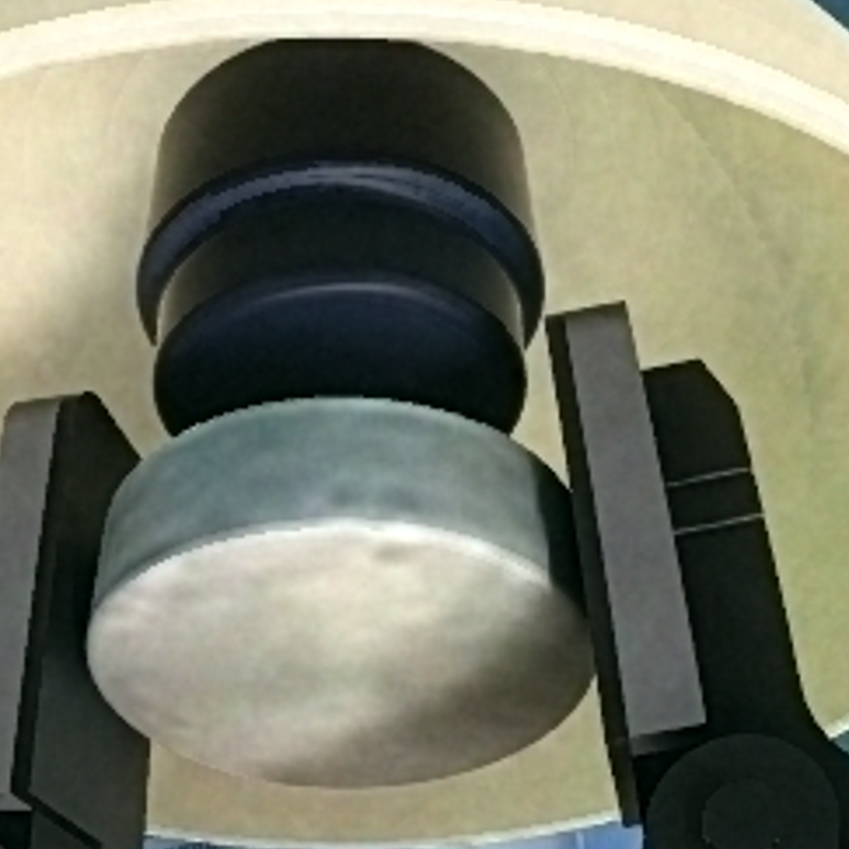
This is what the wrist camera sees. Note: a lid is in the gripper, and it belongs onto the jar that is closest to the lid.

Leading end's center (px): [344, 554]
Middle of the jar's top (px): [339, 412]
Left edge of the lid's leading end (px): [106, 547]
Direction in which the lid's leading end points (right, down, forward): [0.04, -0.64, 0.77]
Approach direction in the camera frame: [0.02, -0.70, 0.71]
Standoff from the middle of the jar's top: 15 mm
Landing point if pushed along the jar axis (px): [345, 410]

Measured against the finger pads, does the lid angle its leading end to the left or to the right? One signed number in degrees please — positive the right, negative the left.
0

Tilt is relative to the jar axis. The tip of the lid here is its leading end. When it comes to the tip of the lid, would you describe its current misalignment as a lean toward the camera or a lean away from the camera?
Away

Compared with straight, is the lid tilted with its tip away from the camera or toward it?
It's tilted with its tip away from the camera.
